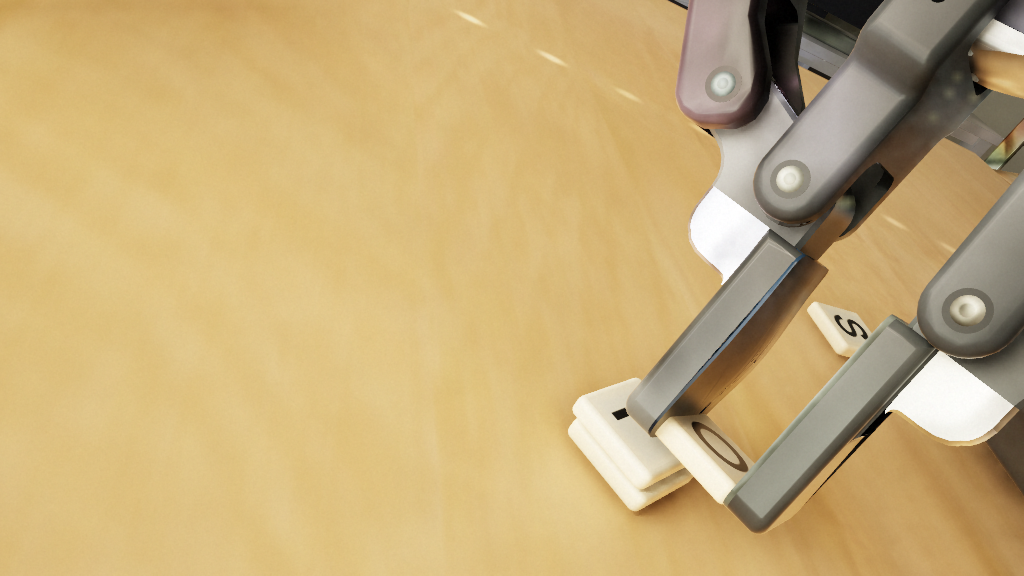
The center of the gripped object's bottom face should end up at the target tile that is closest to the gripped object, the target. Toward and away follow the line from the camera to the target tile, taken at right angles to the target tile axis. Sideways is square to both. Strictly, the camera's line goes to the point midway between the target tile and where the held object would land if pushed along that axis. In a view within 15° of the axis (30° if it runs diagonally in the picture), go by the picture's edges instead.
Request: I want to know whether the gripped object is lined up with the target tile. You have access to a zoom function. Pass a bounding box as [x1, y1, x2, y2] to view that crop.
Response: [530, 146, 960, 576]
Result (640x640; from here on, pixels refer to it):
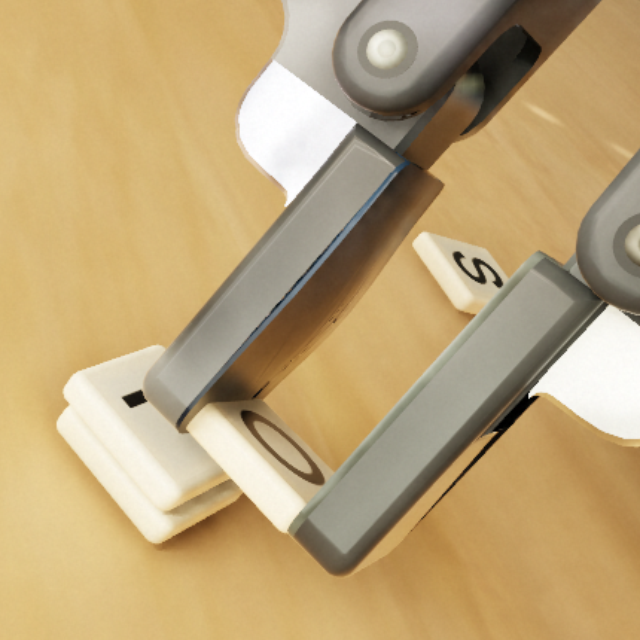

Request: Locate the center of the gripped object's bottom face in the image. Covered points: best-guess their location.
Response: (259, 473)

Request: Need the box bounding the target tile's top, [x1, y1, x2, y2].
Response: [71, 338, 265, 496]

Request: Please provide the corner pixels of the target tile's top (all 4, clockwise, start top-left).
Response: (71, 369), (162, 338), (265, 452), (178, 496)

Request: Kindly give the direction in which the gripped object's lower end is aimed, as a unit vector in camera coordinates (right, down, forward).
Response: [-0.57, 0.78, 0.27]

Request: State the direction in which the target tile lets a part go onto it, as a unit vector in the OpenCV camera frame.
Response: [-0.44, 0.72, 0.53]

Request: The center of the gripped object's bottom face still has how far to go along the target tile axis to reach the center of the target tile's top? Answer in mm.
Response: 4 mm

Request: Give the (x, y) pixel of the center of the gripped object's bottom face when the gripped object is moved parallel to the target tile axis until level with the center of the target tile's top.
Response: (240, 493)

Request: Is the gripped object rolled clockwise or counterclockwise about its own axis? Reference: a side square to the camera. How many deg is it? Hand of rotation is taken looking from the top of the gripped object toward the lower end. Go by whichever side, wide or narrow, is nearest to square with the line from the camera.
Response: 19 deg clockwise

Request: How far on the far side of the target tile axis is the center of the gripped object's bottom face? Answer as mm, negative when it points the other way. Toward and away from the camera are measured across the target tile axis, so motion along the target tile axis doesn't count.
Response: -3

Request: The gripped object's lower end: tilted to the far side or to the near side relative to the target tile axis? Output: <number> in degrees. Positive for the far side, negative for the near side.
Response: -17

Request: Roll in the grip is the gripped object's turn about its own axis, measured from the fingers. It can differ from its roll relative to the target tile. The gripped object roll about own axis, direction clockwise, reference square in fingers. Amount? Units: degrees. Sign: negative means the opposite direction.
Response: 7

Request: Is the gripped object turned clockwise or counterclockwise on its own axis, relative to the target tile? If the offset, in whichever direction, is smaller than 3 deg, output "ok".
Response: clockwise
